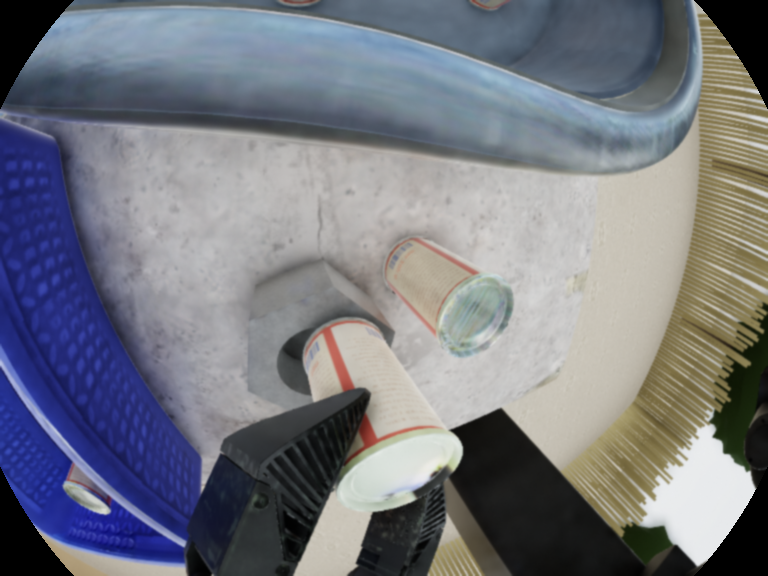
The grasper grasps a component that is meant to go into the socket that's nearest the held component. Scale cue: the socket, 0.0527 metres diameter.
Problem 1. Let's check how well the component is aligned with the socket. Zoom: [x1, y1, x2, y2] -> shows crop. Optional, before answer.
[140, 200, 430, 490]
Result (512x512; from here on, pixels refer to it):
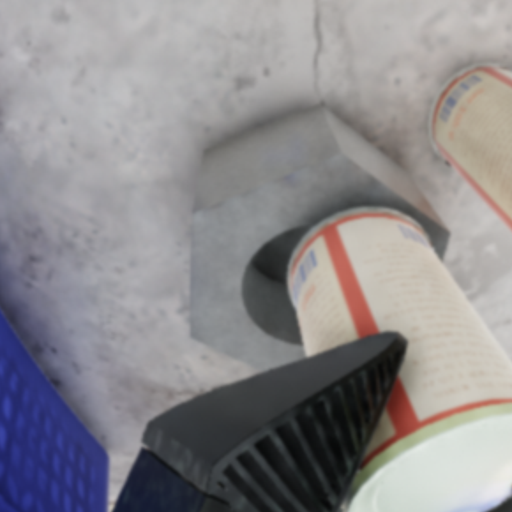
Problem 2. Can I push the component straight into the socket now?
No. Move the component 16.3 mm left and 4.4 mm farther from the camera. Then push it straight in.
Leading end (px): (362, 273)
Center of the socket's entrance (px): (317, 289)
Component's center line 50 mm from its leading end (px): (408, 376)
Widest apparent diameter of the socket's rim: 151 px
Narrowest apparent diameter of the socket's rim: 120 px
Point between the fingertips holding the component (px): (452, 354)
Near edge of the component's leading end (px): (344, 209)
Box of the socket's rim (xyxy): [241, 223, 390, 345]
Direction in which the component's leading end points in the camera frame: [-0.34, -0.35, 0.87]
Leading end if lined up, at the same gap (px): (319, 297)
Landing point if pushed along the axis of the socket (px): (359, 266)
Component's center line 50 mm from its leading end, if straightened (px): (405, 380)
